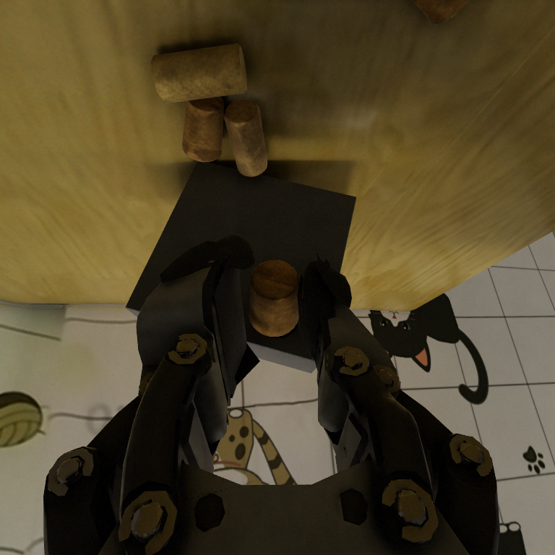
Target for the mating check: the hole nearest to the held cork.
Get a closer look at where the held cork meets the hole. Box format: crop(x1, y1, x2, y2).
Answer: crop(190, 240, 330, 380)
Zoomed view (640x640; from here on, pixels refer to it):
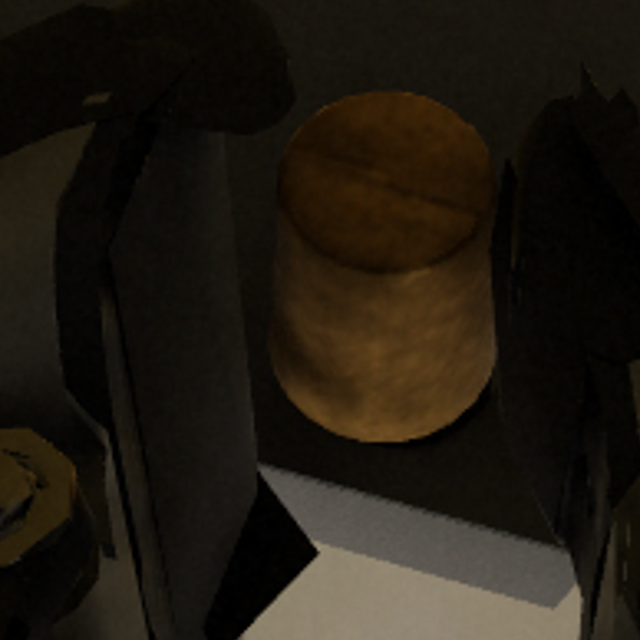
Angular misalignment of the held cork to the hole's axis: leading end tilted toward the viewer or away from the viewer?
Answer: Toward
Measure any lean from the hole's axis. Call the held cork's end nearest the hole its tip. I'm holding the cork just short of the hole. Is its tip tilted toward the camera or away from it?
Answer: Toward the camera.
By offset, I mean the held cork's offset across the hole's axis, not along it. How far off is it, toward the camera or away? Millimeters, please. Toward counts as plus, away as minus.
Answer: +5.9 mm
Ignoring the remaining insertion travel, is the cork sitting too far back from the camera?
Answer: No.
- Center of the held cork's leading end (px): x=383, y=336
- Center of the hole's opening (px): x=400, y=346
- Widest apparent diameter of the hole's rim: 207 px
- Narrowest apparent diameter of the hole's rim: 198 px
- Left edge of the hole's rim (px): x=297, y=341
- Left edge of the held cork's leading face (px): x=268, y=331
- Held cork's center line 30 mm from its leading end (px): x=387, y=180
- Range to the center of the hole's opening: 16.9 cm
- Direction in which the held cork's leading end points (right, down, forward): [-0.02, 0.52, 0.85]
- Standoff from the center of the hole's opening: 22.0 mm
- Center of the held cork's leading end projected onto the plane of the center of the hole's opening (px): x=381, y=395
